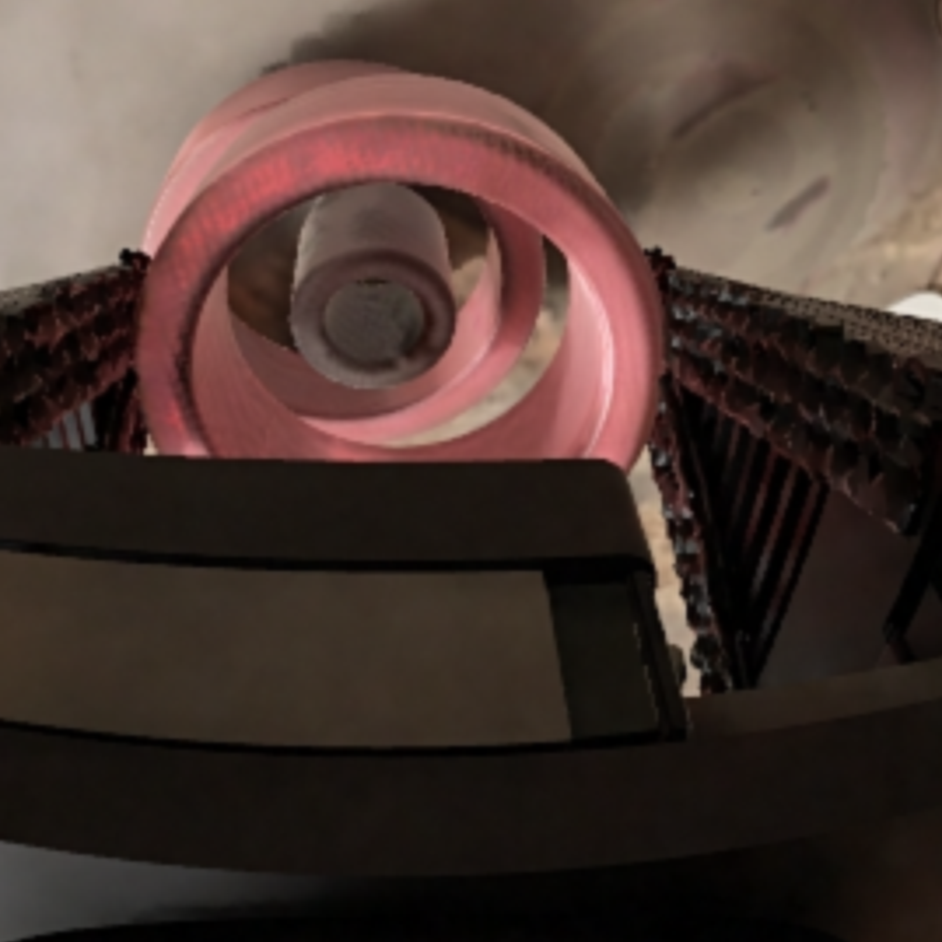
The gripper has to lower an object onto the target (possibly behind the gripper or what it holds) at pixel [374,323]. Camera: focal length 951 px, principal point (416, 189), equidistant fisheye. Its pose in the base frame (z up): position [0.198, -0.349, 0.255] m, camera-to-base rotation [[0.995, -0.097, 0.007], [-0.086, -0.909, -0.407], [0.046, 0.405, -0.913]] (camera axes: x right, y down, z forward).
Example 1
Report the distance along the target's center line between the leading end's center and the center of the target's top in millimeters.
8.1 mm
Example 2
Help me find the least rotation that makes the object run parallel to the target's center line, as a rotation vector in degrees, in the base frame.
[7, 1, 0]
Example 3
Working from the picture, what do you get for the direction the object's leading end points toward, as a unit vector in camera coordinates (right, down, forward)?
[-0.03, -0.29, 0.96]
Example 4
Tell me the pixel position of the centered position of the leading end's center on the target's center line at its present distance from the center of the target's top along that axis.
(374, 350)
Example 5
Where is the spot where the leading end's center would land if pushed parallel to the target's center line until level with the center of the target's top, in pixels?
(397, 271)
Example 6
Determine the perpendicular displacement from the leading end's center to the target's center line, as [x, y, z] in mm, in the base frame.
[-4.8, -9.4, 0.0]
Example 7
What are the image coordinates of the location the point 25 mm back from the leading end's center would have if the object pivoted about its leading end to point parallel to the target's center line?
(403, 392)
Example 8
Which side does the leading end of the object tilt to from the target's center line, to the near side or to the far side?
far side
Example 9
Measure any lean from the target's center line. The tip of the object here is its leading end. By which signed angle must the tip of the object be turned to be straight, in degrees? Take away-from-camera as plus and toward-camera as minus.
-7°
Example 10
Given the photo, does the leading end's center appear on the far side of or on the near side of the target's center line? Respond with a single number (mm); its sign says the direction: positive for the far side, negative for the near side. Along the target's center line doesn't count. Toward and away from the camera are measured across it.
-9.7
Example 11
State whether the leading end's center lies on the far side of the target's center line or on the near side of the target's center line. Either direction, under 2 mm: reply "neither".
near side
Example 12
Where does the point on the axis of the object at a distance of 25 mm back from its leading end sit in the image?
(399, 372)
